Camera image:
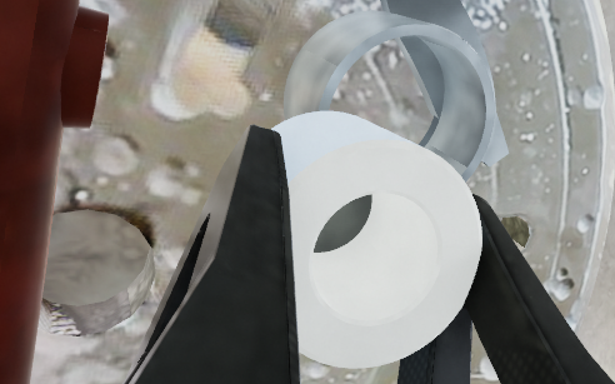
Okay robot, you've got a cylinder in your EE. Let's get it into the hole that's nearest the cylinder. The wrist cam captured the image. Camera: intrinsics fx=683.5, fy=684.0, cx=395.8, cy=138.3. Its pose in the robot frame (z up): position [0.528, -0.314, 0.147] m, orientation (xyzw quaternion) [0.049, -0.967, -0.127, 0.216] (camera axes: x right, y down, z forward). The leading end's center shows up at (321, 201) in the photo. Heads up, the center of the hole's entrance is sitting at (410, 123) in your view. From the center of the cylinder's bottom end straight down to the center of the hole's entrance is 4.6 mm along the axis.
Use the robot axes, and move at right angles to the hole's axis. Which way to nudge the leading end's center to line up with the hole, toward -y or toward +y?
-y
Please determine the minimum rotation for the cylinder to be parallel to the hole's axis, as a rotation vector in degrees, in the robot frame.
[-5, -4, 0]
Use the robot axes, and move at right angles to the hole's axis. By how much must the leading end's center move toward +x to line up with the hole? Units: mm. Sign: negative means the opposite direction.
-18.2
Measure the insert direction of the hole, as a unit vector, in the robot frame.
[0.00, 0.00, -1.00]
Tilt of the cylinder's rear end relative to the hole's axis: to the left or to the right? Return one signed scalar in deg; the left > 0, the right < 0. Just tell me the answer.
3
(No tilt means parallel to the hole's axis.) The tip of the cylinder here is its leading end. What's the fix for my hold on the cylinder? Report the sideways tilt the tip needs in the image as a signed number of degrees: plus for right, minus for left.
-3°
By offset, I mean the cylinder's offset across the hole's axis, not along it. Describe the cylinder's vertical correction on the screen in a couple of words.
Move it up
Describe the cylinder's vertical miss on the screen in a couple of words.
Too far down
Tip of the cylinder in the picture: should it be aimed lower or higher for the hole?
higher
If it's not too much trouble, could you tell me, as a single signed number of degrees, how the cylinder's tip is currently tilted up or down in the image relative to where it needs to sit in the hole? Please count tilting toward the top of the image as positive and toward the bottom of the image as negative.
-6°
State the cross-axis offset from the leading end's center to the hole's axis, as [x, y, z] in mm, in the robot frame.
[-18.2, -14.8, 0.0]
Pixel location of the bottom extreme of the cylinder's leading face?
(326, 287)
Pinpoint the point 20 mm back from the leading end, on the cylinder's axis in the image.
(353, 233)
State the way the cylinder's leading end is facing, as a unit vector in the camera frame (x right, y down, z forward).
[-0.35, -0.17, 0.92]
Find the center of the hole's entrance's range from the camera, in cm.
13.6 cm
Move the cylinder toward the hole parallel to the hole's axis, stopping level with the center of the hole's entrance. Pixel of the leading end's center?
(314, 193)
